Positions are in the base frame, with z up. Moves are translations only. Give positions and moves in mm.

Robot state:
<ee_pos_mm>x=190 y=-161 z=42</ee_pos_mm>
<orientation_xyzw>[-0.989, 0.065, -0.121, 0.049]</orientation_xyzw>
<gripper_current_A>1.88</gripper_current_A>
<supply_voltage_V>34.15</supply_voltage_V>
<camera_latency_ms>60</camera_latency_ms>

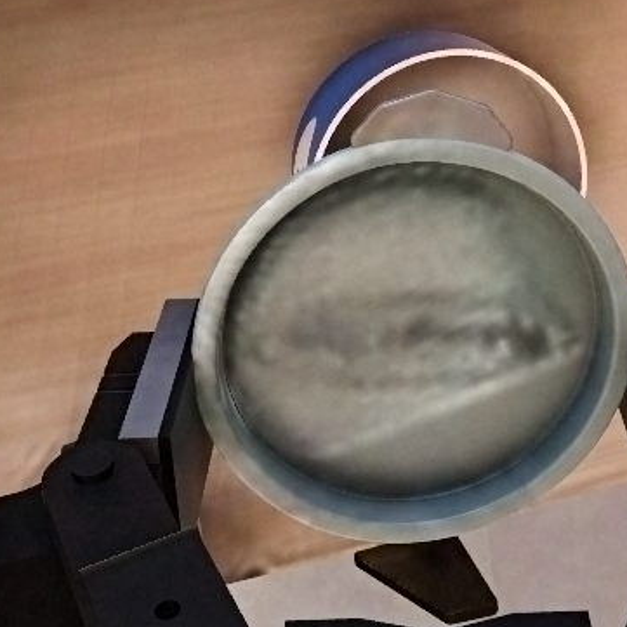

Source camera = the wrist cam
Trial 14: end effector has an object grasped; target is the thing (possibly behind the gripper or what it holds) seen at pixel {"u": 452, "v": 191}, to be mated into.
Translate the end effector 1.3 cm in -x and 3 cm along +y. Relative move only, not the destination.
x=-13 y=30 z=0
